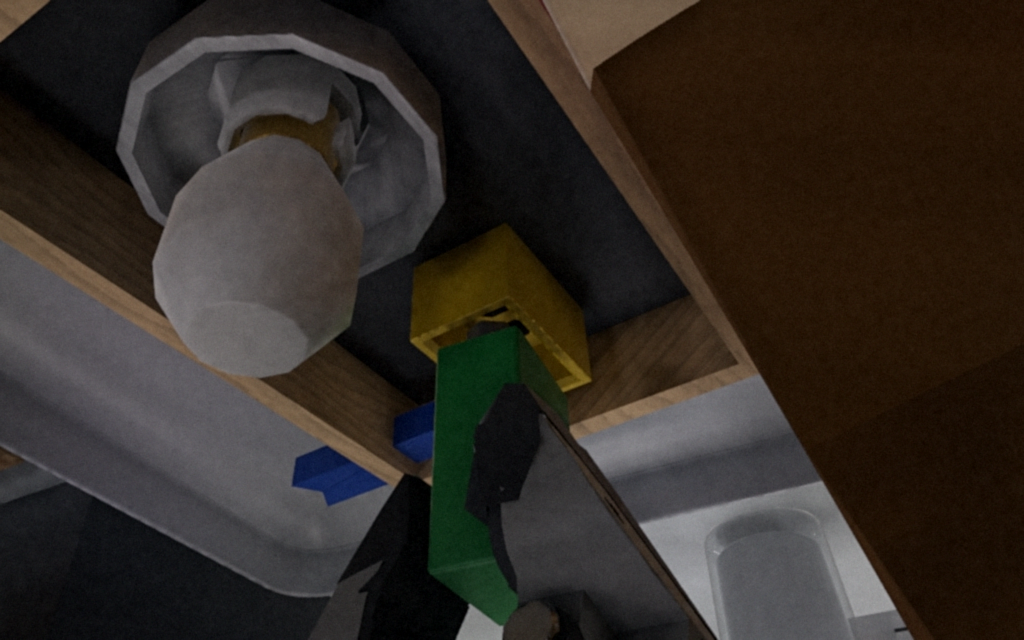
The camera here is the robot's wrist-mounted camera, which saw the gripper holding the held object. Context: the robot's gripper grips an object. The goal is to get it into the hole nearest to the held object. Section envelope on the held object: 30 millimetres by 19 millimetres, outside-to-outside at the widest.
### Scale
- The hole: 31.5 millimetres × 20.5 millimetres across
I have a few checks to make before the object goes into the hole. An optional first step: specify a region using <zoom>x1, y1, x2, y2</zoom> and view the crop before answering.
<zoom>270, 100, 790, 620</zoom>
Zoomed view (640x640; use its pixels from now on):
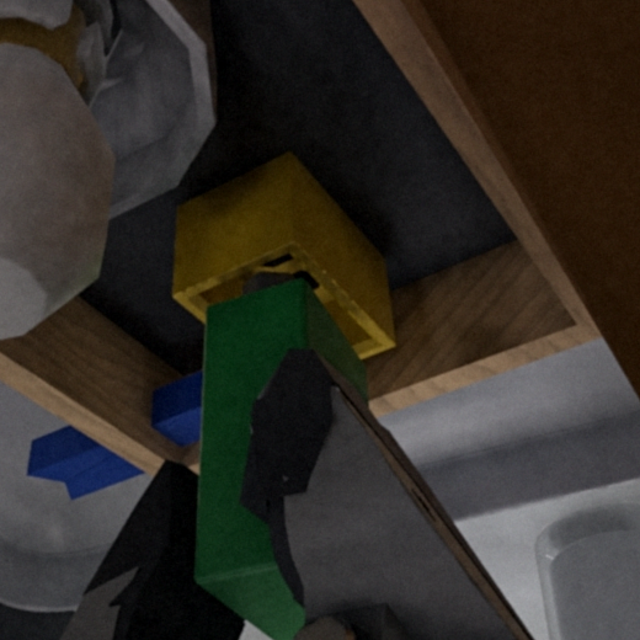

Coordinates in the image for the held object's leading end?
(285, 304)

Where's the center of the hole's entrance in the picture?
(288, 322)

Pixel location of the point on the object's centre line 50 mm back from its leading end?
(290, 566)

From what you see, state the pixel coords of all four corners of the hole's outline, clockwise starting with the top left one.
(189, 298), (291, 253), (380, 344), (286, 381)

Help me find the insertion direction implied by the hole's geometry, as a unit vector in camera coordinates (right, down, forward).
[-0.04, -0.76, 0.65]

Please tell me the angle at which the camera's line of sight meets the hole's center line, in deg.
53 degrees

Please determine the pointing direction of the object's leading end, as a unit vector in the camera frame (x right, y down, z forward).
[-0.03, -0.77, 0.64]

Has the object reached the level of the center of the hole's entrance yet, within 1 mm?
no

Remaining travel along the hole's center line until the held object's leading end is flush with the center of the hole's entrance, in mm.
3.1 mm

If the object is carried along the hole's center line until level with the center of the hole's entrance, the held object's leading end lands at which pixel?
(284, 291)

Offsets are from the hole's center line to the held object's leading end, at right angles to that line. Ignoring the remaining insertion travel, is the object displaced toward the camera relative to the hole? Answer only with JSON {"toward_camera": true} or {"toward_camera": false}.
{"toward_camera": true}

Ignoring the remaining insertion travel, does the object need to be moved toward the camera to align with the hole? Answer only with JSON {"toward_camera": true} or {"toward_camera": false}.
{"toward_camera": false}

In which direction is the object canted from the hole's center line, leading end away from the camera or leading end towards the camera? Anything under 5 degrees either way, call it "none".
none

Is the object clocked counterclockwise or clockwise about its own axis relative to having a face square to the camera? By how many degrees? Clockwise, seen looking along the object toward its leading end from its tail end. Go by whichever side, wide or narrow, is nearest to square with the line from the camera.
counterclockwise, 23 degrees

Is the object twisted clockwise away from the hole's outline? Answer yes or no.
Yes

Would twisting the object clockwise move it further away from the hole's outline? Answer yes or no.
Yes
